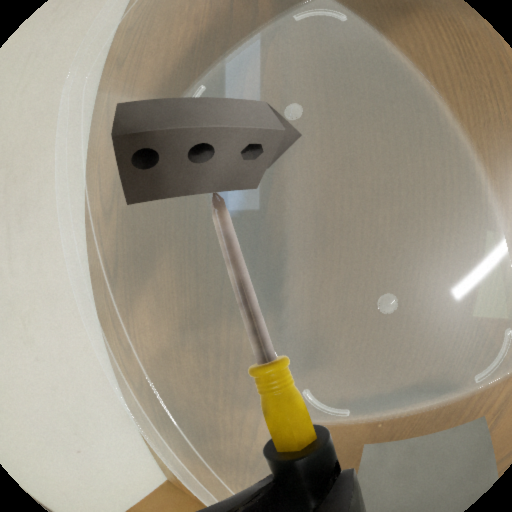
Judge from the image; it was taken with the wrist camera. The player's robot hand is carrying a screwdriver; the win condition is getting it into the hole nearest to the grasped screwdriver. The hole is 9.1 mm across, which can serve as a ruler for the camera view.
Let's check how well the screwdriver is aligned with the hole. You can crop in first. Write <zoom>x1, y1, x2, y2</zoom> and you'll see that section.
<zoom>130, 140, 310, 320</zoom>
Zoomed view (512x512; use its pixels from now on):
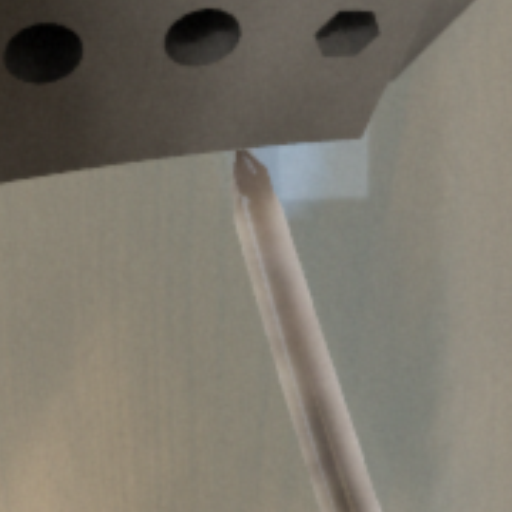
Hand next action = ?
Move the screwdriver 1.5 mm to the near side. Then slide it straight in.
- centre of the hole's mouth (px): (202, 38)
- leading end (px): (240, 152)
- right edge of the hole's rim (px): (240, 27)
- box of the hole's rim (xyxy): [164, 8, 240, 66]
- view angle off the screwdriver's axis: 54.0°
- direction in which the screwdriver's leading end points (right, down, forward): [-0.31, -0.90, 0.31]
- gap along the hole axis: 16.7 mm
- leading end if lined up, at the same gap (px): (234, 144)
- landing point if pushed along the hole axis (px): (208, 46)
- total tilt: 0.9°
